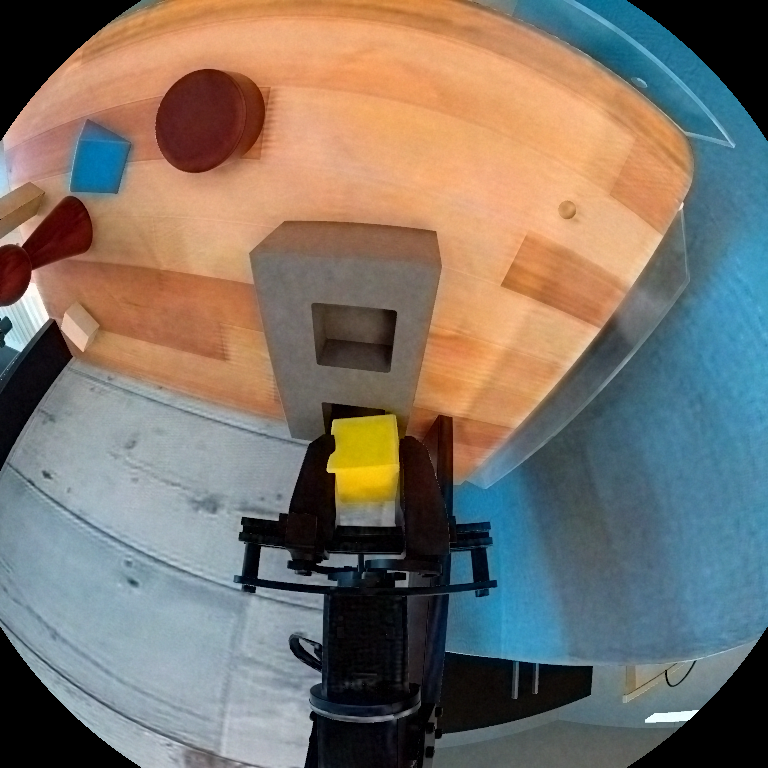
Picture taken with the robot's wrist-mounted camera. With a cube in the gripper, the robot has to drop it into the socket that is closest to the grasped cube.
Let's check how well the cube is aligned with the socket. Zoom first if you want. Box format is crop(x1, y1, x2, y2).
crop(320, 370, 490, 540)
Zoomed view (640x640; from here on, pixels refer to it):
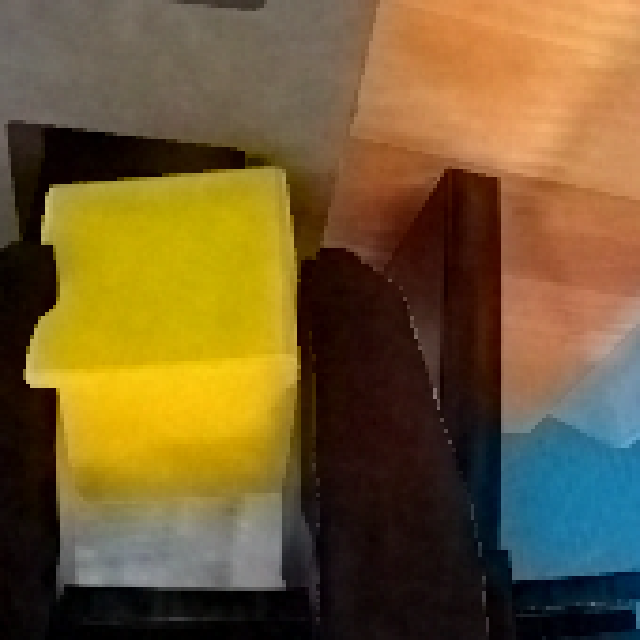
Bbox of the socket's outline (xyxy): [4, 119, 247, 279]
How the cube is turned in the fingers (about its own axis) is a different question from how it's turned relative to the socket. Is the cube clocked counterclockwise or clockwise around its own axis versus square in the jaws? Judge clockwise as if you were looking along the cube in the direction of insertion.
Counterclockwise
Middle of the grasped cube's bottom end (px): (181, 249)
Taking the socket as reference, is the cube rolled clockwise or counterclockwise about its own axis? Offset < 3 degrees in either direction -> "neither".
Counterclockwise
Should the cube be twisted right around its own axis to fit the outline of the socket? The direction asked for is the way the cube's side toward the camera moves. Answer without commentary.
Yes
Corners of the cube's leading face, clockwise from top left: (45, 182), (284, 161), (301, 308), (93, 324)
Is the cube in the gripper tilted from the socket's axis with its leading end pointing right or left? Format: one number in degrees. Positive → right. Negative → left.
-5
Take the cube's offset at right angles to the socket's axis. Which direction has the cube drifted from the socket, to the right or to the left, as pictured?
It has drifted to the right.
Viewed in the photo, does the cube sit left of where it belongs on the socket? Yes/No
No
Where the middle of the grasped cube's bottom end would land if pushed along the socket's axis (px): (186, 214)
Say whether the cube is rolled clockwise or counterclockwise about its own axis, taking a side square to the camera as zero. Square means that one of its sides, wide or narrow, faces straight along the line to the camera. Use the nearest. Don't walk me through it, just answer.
Counterclockwise
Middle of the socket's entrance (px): (125, 206)
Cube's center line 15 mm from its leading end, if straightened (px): (165, 354)
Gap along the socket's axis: 5.5 mm
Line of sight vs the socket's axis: 55 degrees
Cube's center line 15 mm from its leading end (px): (179, 346)
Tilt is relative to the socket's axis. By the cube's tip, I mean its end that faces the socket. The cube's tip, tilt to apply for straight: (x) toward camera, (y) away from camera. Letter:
x
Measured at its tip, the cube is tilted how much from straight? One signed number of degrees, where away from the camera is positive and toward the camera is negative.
+8°
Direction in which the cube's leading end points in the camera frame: [-0.02, -0.64, 0.77]
